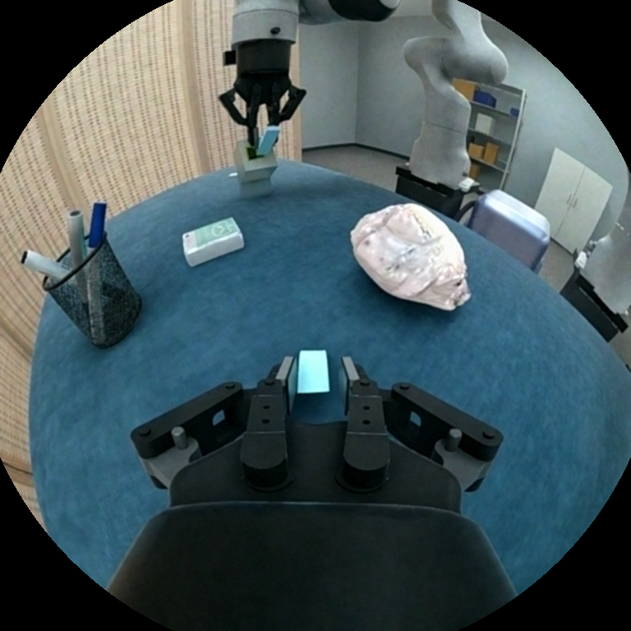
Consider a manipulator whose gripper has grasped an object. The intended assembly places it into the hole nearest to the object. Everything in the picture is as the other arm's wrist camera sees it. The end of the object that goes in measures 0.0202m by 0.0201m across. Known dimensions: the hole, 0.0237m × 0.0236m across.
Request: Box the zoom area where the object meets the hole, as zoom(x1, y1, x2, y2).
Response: zoom(210, 100, 310, 200)
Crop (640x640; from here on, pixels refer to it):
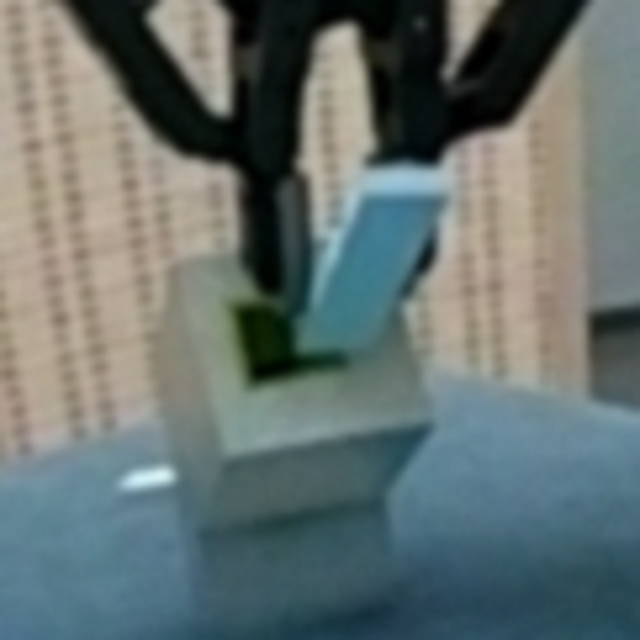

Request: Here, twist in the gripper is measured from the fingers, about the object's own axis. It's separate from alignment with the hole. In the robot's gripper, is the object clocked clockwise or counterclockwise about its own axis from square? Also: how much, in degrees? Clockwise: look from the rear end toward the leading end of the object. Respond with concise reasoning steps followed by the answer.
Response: Across its leading end, its midline runs from (293, 322) to (369, 321)
Square in the fingers, that would run from (294, 326) to (368, 317)
So it's rolled about 9° clockwise
Final answer: clockwise, 9°

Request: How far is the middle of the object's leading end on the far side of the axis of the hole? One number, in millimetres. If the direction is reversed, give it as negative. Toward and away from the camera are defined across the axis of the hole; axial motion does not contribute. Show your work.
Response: Leading end at (331, 321), hole at (287, 338)
Gap along the axis ≈ 2.2 mm
Pushed straight in, it lands at (329, 325)
Its miss has a component of 26.4 px farther from the camera
Scale that way ≈ 3.3 px/mm
Offset = 26.4 / 3.3 = 8.0 mm
Final answer: 8.0

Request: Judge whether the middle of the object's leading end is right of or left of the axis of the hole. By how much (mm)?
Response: right, 8.7 mm

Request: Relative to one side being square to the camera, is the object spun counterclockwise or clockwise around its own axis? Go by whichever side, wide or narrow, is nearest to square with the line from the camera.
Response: counterclockwise
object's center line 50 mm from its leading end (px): (380, 225)
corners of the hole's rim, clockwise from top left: (231, 307), (321, 293), (341, 368), (251, 383)
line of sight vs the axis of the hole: 29°
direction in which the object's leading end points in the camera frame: [-0.41, -0.17, 0.90]
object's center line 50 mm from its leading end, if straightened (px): (380, 227)
